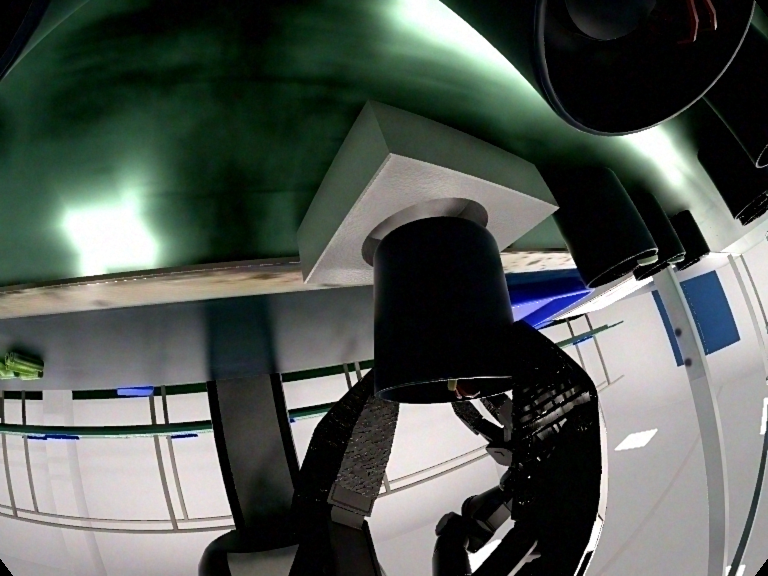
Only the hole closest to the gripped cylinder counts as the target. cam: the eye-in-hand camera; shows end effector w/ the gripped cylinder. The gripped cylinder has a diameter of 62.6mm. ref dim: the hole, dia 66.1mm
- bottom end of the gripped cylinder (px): (435, 254)
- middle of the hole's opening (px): (426, 239)
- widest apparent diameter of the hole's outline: 132 px
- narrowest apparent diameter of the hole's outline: 62 px
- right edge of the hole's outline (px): (488, 218)
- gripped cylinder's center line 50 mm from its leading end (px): (446, 351)
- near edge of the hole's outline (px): (413, 204)
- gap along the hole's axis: 7.3 mm
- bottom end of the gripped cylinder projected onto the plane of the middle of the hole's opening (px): (431, 242)
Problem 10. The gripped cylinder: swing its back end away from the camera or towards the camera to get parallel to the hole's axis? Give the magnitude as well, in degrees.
away, 10 degrees
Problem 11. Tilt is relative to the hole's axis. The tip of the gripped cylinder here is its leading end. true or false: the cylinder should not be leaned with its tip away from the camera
true
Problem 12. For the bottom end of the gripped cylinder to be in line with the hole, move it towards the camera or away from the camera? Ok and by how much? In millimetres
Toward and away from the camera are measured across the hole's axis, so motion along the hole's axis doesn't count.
towards, 5.2 mm
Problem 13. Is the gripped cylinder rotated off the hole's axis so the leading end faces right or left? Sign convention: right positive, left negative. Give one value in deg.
10
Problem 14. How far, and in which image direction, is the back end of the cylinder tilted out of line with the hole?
10° to the left
